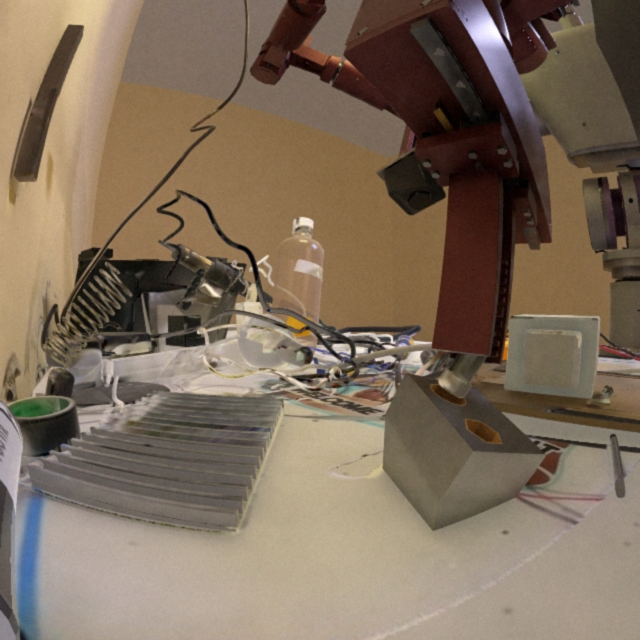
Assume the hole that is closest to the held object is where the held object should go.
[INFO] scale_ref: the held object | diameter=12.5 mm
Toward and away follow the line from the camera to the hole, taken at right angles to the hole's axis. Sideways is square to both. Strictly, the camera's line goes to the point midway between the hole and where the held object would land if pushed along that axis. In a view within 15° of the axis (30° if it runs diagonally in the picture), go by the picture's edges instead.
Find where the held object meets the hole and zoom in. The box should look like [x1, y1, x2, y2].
[400, 310, 500, 410]
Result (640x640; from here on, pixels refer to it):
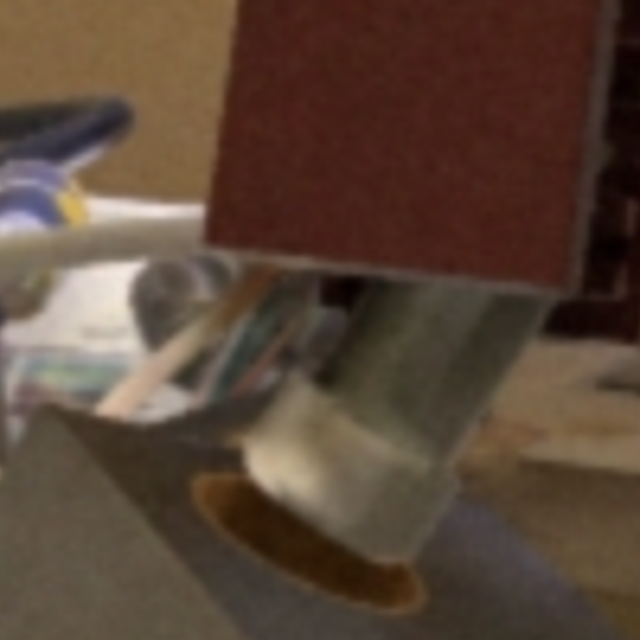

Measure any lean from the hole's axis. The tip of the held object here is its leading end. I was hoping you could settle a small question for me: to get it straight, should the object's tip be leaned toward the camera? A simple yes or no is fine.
No

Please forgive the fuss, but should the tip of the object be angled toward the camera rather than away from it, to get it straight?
No

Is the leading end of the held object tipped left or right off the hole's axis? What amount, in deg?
Left, 6.4°

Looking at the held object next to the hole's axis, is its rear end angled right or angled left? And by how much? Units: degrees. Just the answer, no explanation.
Right, 6.4°
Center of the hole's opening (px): (310, 541)
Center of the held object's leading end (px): (320, 515)
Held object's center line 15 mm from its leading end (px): (455, 304)
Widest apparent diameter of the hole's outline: 239 px
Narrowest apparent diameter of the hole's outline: 73 px
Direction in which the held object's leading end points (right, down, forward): [-0.49, 0.85, 0.16]
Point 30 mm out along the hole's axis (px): (527, 91)
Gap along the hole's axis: 1.9 mm
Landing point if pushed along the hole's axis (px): (306, 541)
